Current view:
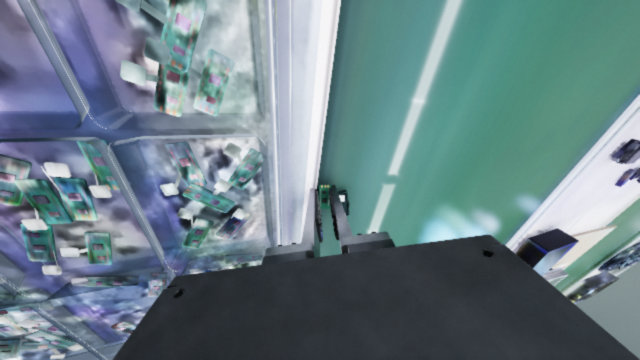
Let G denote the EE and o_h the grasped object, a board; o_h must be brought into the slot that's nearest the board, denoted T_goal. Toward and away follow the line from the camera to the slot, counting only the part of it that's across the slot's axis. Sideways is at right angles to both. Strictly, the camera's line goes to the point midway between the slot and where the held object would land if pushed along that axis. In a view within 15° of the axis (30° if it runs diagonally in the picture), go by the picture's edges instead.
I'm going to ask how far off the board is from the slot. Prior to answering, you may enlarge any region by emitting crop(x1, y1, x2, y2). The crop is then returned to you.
crop(270, 150, 370, 250)
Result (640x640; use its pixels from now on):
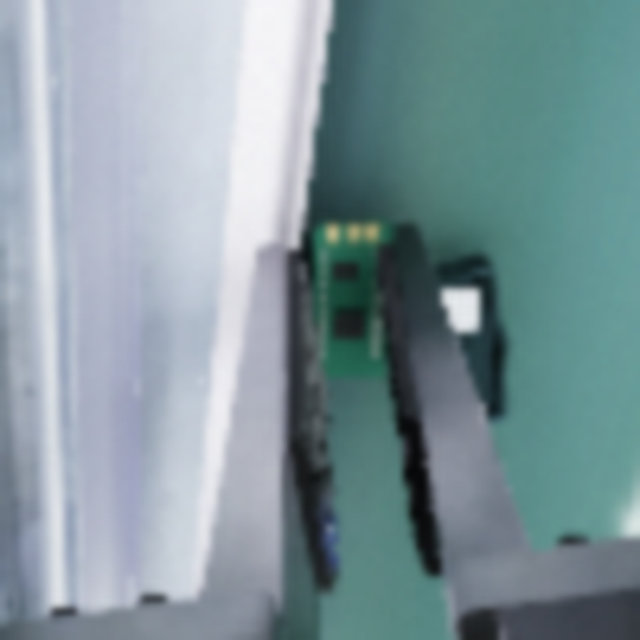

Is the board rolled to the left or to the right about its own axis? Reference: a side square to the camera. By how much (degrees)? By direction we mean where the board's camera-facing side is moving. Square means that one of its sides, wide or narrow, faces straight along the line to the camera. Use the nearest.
6 degrees right

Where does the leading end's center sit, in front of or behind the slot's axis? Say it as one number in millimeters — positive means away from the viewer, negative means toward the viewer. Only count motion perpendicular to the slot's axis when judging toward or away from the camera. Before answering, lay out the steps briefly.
Leading end at [350, 300], slot at [457, 359]
Gap along the axis ≈ 2.0 mm
Pushed straight in, it lands at [346, 292]
Its miss has a component of 112.4 px toward the viewer
Scale that way ≈ 4.8 px/mm
Offset = 112.4 / 4.8 = 23.4 mm
=> -23.4

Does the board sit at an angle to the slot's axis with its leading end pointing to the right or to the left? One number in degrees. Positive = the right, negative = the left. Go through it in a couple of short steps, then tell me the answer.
Leading end at [350, 300]
10 mm back along its center line: [355, 347]
If it were straight, that would be at [372, 343]
The difference has a component of 16.3 px to the left
At about 7.25 px/mm, that's 16.3 / 7.25 = 2.2 mm
Its back end leans asin(2.2 / 10) = 13° that way, so its leading end points to the right
=> 13

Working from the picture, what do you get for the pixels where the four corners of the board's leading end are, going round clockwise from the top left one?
[313, 221], [393, 219], [384, 371], [311, 373]

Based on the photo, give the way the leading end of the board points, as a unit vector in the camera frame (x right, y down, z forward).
[-0.05, -0.58, 0.81]
